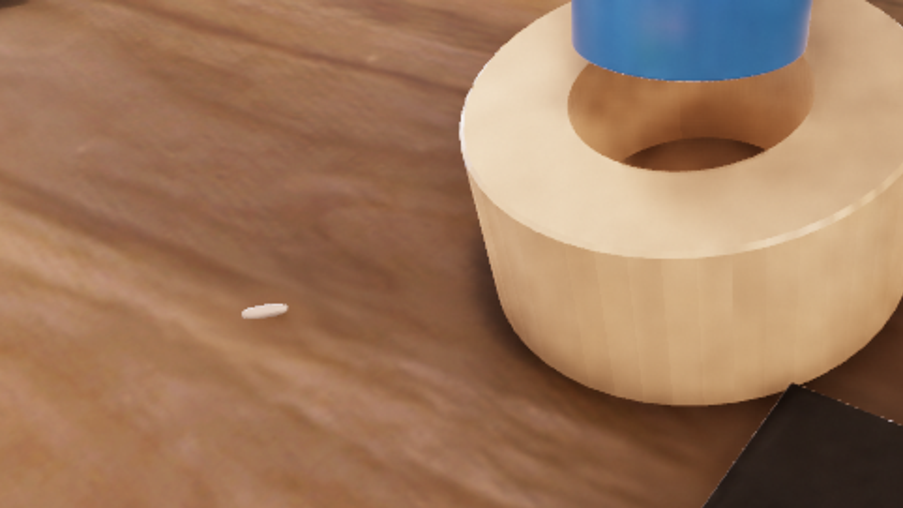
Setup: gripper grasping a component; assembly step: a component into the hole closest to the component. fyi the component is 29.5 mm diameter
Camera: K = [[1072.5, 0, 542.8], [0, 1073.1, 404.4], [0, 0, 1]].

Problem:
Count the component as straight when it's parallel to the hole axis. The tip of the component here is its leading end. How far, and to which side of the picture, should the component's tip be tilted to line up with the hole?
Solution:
6° to the right
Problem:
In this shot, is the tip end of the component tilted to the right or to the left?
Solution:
It's tilted to the left.
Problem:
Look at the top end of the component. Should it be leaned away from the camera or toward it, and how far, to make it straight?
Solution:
Toward the camera, 15 degrees
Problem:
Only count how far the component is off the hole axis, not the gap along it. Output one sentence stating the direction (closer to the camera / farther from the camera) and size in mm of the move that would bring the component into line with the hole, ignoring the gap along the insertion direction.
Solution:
Move it 1.7 mm closer to the camera.
